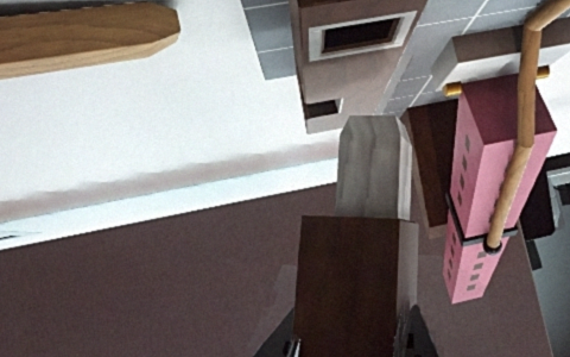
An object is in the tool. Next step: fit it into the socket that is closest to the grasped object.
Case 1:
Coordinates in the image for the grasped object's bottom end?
(378, 120)
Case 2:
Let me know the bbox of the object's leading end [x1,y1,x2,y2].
[345, 114, 408, 126]
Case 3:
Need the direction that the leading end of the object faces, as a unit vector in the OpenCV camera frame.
[0.04, -0.96, 0.28]
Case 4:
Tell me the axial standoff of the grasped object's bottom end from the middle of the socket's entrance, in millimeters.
11.2
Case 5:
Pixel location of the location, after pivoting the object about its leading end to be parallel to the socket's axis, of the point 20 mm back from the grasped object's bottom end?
(402, 242)
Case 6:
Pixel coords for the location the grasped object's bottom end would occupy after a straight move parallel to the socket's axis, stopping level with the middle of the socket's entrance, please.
(365, 57)
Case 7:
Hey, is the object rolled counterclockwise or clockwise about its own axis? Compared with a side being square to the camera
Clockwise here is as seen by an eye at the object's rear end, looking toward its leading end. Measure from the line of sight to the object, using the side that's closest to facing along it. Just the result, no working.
Counterclockwise
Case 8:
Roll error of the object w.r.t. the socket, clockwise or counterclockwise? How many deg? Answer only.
17 deg counterclockwise
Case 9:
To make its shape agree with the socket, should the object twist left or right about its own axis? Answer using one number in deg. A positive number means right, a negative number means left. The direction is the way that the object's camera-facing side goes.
17
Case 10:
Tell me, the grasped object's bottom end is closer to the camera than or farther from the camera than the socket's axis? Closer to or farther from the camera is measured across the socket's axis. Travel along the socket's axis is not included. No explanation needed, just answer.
Farther
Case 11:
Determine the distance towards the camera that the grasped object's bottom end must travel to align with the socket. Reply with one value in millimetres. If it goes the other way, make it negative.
12.8
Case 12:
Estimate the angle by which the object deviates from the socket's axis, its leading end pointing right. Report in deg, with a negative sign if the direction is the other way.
14
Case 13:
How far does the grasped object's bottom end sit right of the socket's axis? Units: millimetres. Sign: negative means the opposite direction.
0.3
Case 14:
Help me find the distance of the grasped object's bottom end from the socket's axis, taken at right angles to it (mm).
12.8
